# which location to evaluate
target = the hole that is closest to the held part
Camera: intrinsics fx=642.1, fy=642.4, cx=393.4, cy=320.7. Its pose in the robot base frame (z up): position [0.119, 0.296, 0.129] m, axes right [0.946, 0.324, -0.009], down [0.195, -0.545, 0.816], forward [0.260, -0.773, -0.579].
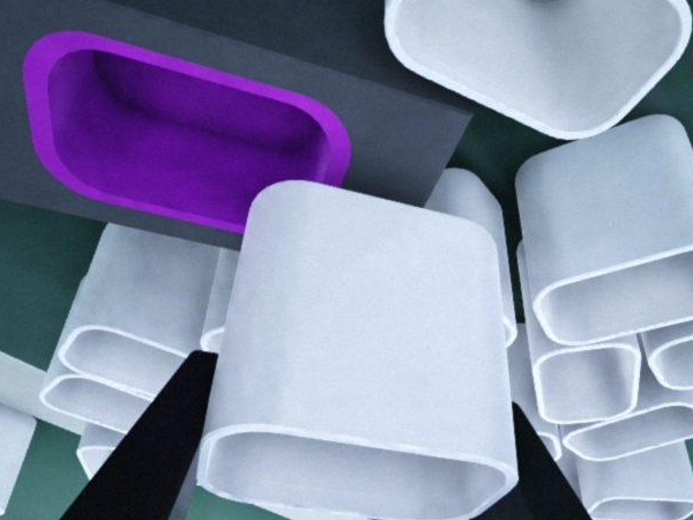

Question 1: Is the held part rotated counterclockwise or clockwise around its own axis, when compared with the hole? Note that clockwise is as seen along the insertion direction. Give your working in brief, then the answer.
Across its leading end, its midline runs from (246,225) to (481,277)
Matched to the hole, that would run from (247,223) to (479,279)
So it's rolled about 2° counterclockwise
=> Counterclockwise

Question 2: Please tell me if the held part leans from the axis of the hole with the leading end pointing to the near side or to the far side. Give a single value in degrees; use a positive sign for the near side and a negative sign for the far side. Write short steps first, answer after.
If it were straight, the held part would be seen about 49° from end-on
It's seen about 49° from end-on
Its rear end leans 49 - 49 = 0°
=> 0

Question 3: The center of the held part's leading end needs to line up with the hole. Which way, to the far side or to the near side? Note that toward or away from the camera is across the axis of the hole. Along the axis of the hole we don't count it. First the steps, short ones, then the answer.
Leading end at (369,252), hole at (193,152)
Gap along the axis ≈ 14.8 mm
Pushed straight in, it lands at (371,193)
Its miss has a component of 5.3 px to the far side
Scale that way ≈ 4.11 px/mm
Offset = 5.3 / 4.11 = 1.3 mm
=> Near side

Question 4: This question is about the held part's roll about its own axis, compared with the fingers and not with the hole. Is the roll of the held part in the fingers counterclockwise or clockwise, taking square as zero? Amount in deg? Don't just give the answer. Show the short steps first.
Across its leading end, its midline runs from (246,225) to (481,277)
Square in the fingers, that would run from (246,226) to (481,276)
So it's rolled about 1° clockwise
=> 1° clockwise

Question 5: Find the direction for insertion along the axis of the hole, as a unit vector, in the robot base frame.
[0.00, 0.00, -1.00]

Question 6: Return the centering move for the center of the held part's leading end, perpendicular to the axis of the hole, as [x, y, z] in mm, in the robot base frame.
[-32.6, -1.2, 0.0]

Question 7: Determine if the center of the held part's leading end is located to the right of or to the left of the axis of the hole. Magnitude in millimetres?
32.6 mm right

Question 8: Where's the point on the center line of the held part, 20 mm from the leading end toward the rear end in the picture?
(363,348)

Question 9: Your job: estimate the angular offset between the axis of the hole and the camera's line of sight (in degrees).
43

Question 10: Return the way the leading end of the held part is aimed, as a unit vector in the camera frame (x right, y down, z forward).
[0.02, -0.82, 0.58]

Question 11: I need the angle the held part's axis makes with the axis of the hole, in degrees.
1
